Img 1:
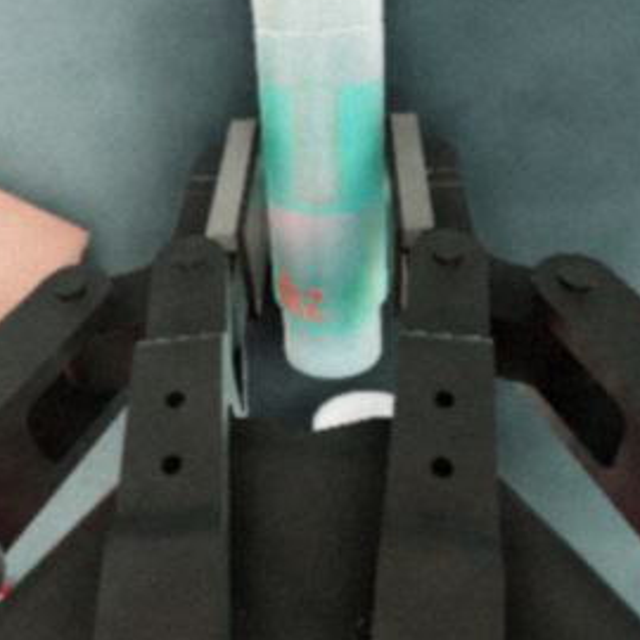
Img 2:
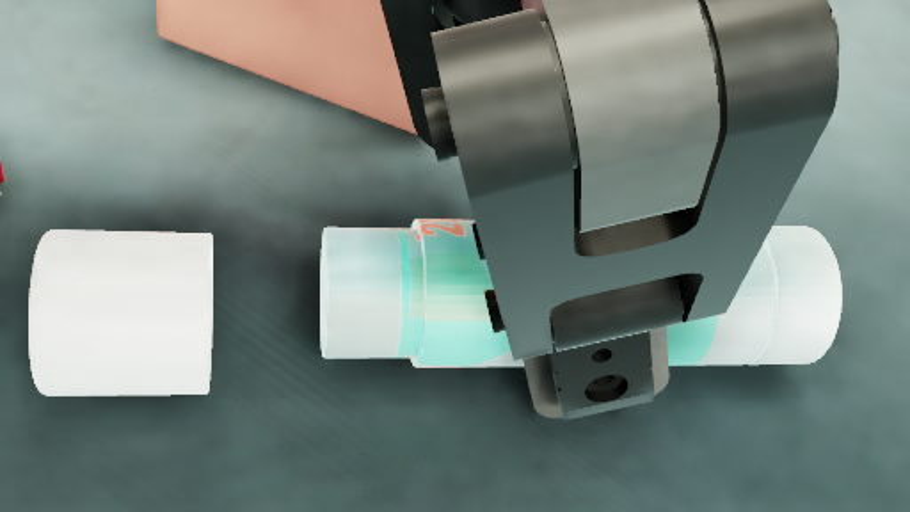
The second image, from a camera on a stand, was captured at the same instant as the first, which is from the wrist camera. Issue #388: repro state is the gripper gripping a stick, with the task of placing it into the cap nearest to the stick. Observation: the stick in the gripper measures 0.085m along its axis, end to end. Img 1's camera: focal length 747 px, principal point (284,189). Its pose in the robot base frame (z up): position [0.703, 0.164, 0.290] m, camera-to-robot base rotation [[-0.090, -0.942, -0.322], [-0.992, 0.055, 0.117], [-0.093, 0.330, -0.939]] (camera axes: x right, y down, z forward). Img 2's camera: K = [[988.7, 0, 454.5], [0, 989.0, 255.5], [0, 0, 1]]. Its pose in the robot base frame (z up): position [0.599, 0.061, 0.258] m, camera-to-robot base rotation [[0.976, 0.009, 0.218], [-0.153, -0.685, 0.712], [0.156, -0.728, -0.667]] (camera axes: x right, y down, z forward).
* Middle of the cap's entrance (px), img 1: (366,421)
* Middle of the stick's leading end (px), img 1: (333,351)
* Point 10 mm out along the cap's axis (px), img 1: (364,384)
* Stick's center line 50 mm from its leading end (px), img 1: (323,139)
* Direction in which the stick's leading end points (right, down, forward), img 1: [0.06, 0.94, 0.35]
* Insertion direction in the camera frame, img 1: [0.07, 0.94, 0.32]
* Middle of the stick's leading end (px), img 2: (322,292)
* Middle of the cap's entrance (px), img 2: (210,313)
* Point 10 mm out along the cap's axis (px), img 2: (276,314)
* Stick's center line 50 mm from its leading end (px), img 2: (616,294)
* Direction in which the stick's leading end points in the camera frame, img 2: [-0.98, -0.01, -0.18]
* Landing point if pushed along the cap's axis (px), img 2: (212,290)
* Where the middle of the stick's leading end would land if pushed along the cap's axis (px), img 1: (337,416)
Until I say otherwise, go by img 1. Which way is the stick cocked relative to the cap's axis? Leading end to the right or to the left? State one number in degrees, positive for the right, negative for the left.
-0.7
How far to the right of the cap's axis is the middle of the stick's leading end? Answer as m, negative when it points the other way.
-0.0066
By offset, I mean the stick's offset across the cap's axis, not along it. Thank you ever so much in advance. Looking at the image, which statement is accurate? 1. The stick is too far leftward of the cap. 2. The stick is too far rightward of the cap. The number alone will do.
1
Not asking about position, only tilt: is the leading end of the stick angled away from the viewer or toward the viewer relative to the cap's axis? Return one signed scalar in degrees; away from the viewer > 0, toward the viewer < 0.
1.4
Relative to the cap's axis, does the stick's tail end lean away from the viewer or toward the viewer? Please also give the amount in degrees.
Toward, 1.4 degrees
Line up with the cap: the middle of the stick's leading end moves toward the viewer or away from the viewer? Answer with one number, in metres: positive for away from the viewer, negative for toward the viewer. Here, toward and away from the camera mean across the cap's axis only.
-0.0021
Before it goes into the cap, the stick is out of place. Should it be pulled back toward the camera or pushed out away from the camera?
Pulled back
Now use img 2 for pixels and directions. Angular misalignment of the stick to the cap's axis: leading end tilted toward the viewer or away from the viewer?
Away
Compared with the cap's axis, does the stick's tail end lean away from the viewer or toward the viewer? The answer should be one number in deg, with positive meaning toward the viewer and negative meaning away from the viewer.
1.6
